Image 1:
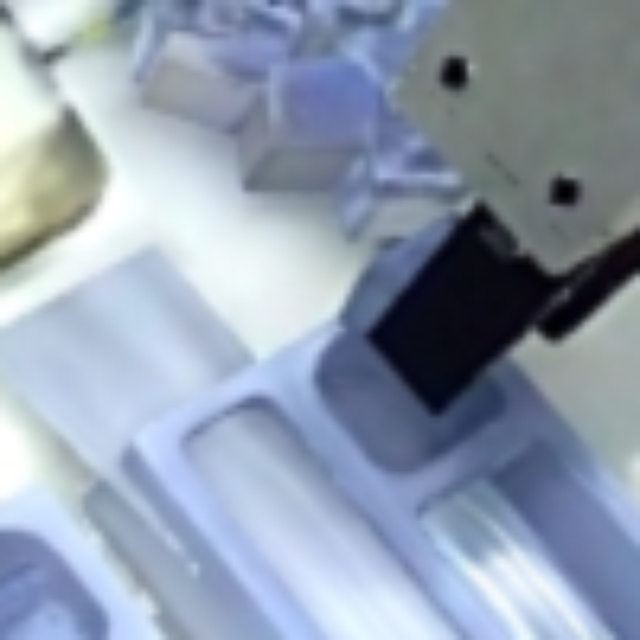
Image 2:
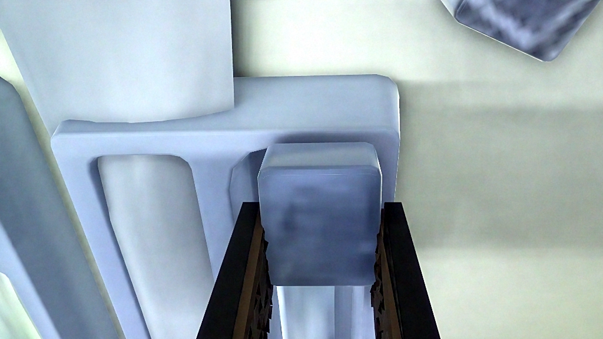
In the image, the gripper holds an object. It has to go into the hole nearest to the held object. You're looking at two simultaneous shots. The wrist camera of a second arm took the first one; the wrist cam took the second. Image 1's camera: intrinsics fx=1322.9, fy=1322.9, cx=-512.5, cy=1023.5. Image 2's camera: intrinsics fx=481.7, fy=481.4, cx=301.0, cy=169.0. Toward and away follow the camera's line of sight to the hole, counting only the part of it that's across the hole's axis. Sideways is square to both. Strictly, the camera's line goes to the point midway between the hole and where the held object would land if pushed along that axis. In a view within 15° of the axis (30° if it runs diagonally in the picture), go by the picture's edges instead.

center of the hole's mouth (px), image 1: (409, 391)
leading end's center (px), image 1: (423, 333)
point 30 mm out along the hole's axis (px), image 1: (495, 304)
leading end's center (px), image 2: (321, 197)
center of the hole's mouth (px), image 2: (297, 211)
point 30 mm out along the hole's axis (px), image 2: (293, 294)
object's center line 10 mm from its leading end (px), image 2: (321, 216)
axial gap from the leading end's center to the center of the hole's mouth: 5.8 mm
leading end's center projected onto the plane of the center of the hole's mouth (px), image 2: (321, 184)
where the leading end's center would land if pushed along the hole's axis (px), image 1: (407, 349)

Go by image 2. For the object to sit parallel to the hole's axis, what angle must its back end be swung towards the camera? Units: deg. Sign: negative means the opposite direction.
-11

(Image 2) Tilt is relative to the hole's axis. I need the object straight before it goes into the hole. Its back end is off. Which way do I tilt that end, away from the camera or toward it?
Away from the camera.

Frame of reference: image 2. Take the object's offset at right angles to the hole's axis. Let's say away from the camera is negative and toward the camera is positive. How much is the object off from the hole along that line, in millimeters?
+9.8 mm

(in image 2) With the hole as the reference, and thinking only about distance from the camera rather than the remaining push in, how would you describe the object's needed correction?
Further from the camera

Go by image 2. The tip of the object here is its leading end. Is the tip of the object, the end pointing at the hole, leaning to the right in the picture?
Yes

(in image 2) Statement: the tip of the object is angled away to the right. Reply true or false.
true

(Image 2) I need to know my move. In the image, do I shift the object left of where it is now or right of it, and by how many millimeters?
Left of it, 6.4 mm

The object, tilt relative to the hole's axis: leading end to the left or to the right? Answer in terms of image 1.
right

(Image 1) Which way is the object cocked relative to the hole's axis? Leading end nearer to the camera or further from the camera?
nearer
